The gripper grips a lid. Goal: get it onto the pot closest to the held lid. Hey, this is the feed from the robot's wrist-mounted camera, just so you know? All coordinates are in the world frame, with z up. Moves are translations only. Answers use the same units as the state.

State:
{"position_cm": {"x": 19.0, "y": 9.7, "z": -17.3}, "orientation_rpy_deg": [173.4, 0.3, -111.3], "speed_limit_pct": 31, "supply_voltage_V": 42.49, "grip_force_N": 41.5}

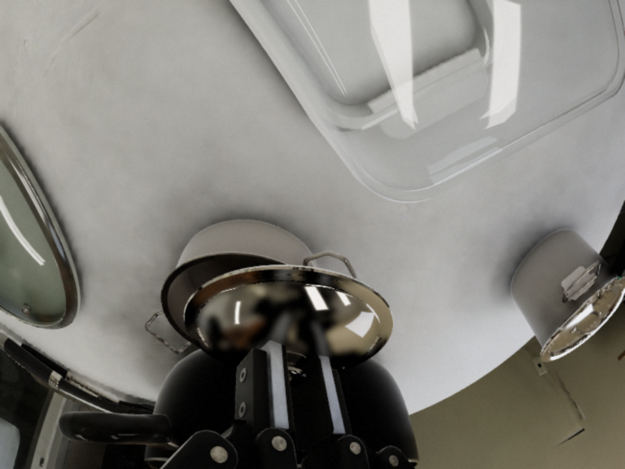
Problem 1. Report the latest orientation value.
[173.4, 0.3, -111.3]

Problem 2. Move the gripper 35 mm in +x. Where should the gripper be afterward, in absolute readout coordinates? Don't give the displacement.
{"x": 22.5, "y": 9.7, "z": -17.3}
